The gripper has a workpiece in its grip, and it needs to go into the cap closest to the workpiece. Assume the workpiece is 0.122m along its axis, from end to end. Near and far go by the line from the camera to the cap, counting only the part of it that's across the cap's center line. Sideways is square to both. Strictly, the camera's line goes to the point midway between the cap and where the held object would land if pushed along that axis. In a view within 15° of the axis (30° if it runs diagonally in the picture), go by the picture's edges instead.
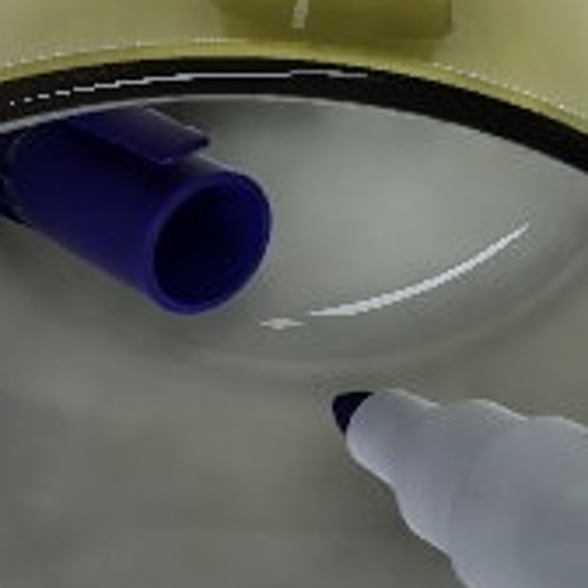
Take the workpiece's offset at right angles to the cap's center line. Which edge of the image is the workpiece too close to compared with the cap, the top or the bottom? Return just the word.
bottom

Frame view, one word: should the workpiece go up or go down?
up

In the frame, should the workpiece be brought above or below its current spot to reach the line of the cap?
Above

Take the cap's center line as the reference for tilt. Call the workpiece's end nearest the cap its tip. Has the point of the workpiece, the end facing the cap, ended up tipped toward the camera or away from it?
Away from it

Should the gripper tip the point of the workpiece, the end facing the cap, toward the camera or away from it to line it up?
Toward the camera

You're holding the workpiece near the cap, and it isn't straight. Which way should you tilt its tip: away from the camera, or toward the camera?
toward
